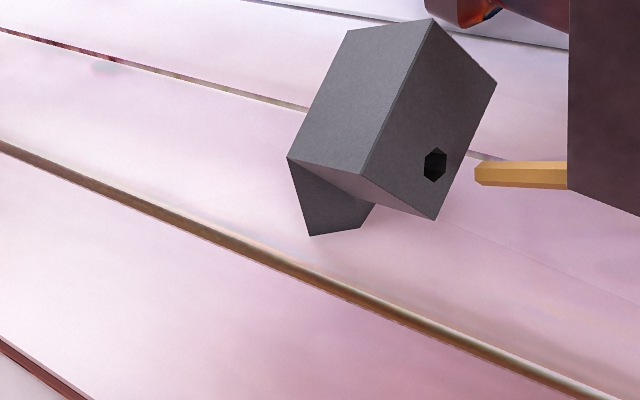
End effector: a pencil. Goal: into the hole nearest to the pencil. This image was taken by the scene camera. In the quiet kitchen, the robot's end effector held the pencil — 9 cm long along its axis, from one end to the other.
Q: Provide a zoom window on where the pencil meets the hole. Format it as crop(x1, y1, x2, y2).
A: crop(370, 60, 580, 270)
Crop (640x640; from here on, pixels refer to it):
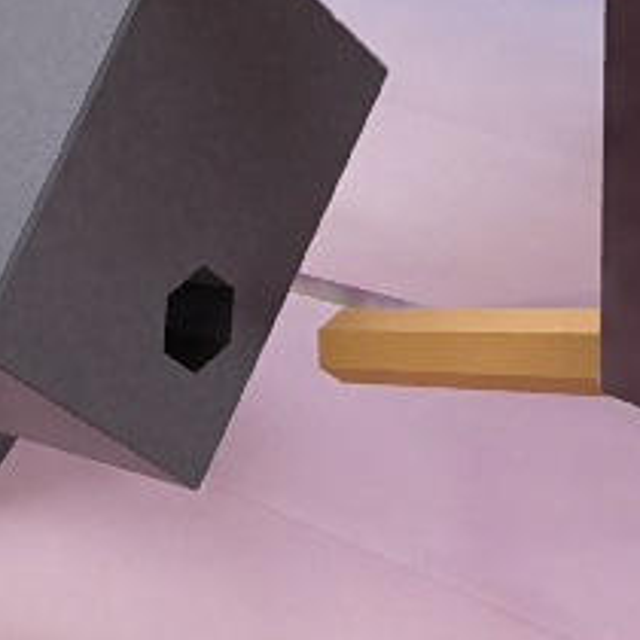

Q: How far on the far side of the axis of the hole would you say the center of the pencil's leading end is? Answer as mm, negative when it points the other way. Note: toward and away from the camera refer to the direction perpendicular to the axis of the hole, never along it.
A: 6

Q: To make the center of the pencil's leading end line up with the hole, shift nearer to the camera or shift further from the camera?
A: Nearer

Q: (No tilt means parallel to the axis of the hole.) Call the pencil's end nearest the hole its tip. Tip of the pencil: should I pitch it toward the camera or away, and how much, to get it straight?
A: Toward, 6°

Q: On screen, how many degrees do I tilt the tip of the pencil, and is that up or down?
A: 6°, up

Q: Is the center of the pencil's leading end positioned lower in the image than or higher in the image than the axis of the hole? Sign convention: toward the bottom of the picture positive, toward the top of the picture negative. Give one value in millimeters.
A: 0

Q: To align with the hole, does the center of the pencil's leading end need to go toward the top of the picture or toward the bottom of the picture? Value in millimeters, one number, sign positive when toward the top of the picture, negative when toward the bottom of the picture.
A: 0

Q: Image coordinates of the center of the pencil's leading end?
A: [341, 346]

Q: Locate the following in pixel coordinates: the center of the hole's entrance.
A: [199, 320]

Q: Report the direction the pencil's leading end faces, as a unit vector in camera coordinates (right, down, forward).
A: [-0.47, -0.06, 0.88]

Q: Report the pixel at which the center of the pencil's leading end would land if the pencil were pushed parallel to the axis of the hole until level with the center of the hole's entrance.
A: [243, 328]
